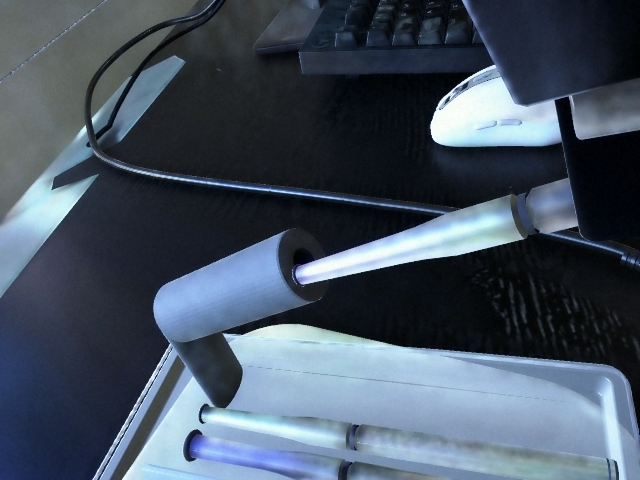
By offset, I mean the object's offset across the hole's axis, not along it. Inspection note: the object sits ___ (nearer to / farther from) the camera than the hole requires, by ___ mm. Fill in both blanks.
Nearer to, 9.1 mm

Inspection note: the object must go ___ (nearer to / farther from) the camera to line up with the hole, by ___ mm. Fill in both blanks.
Farther from, 9.1 mm

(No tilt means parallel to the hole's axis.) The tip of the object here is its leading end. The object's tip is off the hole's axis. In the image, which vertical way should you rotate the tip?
Down

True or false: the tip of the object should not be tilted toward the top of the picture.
True

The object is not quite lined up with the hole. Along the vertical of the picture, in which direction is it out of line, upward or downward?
Downward

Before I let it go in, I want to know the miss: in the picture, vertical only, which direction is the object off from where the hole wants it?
Down
